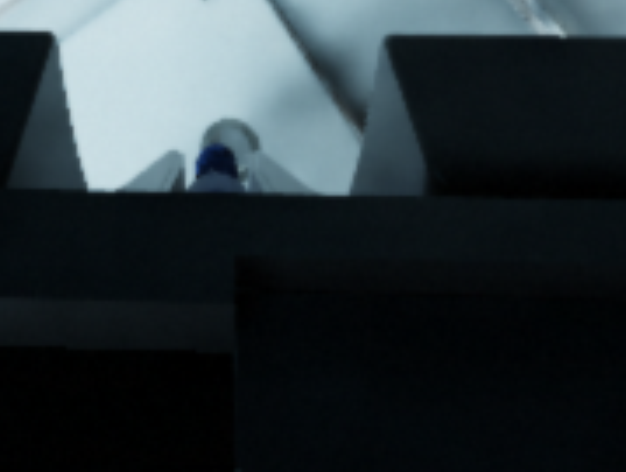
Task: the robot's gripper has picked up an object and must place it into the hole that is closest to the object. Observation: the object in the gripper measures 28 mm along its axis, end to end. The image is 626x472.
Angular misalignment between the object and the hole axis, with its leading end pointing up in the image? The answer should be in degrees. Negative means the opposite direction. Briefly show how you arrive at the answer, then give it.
Leading end at (216, 165)
10 mm back along its center line: (216, 186)
If it were straight, that would be at (205, 175)
The difference has a component of 10.8 px down in the image
At about 6.2 px/mm, that's 10.8 / 6.2 = 1.7 mm
Its tail end leans asin(1.7 / 10) = 10° that way, so its leading end points up in the image
Answer: 10
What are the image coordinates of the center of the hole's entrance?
(230, 151)
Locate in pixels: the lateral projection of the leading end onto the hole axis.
(216, 164)
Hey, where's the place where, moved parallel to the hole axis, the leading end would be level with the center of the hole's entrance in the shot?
(230, 152)
